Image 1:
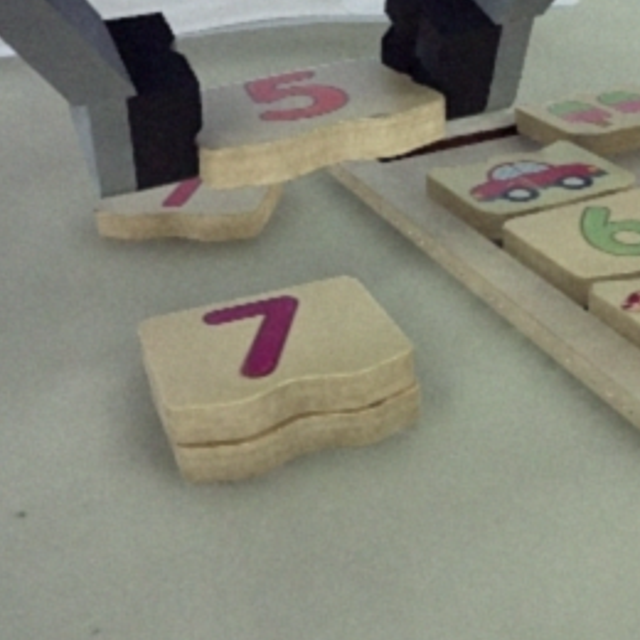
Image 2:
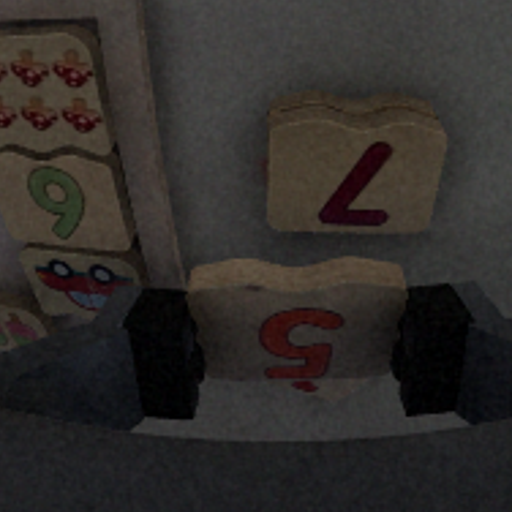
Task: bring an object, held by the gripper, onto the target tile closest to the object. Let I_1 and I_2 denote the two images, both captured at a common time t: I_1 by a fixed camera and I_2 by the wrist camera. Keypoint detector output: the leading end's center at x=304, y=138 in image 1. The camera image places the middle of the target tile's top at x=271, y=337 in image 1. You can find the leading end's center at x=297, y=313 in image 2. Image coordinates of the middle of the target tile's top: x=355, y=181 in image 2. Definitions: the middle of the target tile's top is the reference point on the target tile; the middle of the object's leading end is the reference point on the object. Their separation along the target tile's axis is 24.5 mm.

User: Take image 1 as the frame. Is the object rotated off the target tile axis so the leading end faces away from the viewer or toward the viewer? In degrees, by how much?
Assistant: Away, 1 degree
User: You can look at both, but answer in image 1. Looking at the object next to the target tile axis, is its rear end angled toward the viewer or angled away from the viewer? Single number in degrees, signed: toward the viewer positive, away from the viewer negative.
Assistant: +1
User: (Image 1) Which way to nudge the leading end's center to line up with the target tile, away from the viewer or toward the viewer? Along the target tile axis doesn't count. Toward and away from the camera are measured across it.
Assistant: Toward
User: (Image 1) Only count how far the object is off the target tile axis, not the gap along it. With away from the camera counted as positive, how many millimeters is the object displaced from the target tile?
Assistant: 14.9 mm
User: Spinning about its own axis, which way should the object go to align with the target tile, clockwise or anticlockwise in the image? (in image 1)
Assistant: It should go clockwise.
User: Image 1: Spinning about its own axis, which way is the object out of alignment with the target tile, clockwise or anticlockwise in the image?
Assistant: It's out anticlockwise.
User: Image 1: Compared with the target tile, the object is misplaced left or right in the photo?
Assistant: Right
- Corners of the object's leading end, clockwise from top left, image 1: x=164, y=134, x=374, y=90, x=457, y=141, x=216, y=198
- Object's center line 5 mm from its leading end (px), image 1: x=301, y=105
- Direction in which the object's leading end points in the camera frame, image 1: [0.08, 0.87, 0.49]
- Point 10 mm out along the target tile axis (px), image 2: x=359, y=212
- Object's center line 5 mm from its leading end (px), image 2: x=297, y=334
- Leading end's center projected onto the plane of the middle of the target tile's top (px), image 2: x=298, y=226
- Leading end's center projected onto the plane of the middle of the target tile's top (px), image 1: x=317, y=285
